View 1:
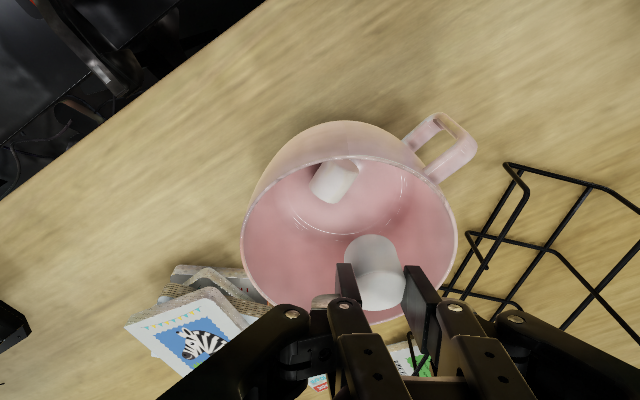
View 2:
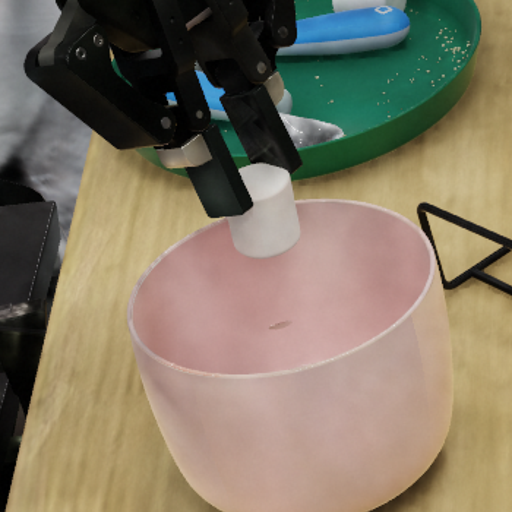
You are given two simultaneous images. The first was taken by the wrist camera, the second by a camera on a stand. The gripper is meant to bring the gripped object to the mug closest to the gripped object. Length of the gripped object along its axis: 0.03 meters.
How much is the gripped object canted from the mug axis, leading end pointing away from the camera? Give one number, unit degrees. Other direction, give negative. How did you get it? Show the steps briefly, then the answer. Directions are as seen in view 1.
If it were straight, the gripped object would be seen about 40° from end-on
It's seen about 41° from end-on
Its rear end leans 41 - 40 = 1° away from the camera, so its leading end points toward the camera
=> -1
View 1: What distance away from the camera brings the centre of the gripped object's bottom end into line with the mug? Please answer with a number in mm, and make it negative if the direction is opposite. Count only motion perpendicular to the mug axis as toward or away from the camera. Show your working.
View 1: leading end at [368, 252], mug at [347, 251]
View 2: leading end at [267, 243], mug at [282, 293]
Let g be the gap along the axis, d the offset away from view 1's camera, and s the offset to the right in view 1
s ≈ 12.0 mm
In view 1 it looks 1.4 mm out along the axis: 0.63 g + 0.78 d - 0.04 s = 1.4
In view 2 it looks 20.8 mm out along the axis: 0.84 g - 0.31 d + 0.44 s = 20.8
Solving: g = 14.9 mm, d = -9.6 mm
=> 9.6
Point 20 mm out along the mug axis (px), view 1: [349, 274]
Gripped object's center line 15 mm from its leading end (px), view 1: [373, 271]
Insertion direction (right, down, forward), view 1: [0.01, -0.51, 0.86]
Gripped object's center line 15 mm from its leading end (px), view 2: [261, 211]
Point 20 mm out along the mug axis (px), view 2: [272, 251]
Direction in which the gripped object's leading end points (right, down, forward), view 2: [0.16, 0.83, 0.53]
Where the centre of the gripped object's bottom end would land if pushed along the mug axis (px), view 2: [274, 273]
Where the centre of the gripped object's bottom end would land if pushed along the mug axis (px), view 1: [366, 235]
